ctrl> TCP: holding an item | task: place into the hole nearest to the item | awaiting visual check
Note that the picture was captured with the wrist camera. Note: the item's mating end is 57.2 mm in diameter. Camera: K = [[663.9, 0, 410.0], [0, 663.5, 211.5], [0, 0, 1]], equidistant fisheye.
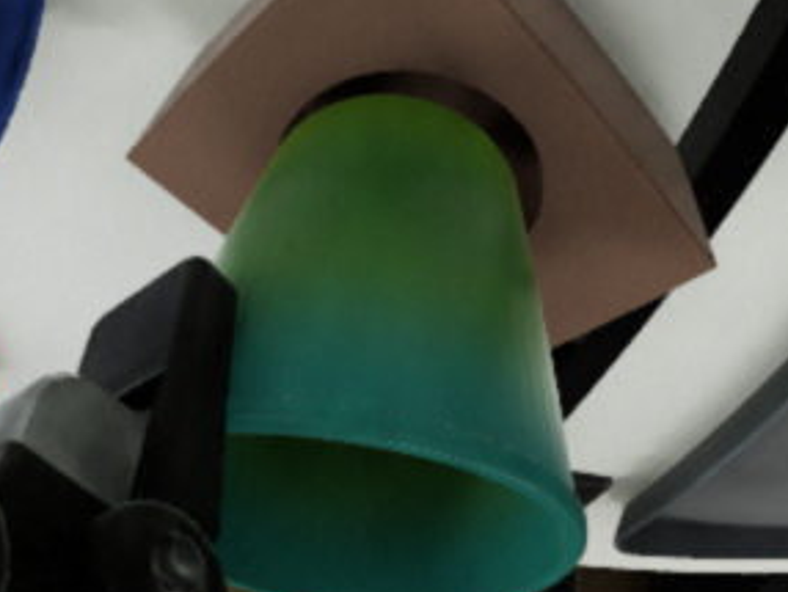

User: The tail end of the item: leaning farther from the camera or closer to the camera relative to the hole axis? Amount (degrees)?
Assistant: 1° closer
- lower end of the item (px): (392, 197)
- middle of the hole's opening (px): (407, 190)
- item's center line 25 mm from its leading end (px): (378, 282)
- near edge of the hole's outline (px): (428, 72)
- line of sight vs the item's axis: 39°
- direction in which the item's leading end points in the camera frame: [0.08, -0.64, 0.77]
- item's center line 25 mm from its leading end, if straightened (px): (377, 284)
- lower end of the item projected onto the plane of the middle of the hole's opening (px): (394, 188)
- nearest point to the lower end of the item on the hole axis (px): (406, 199)
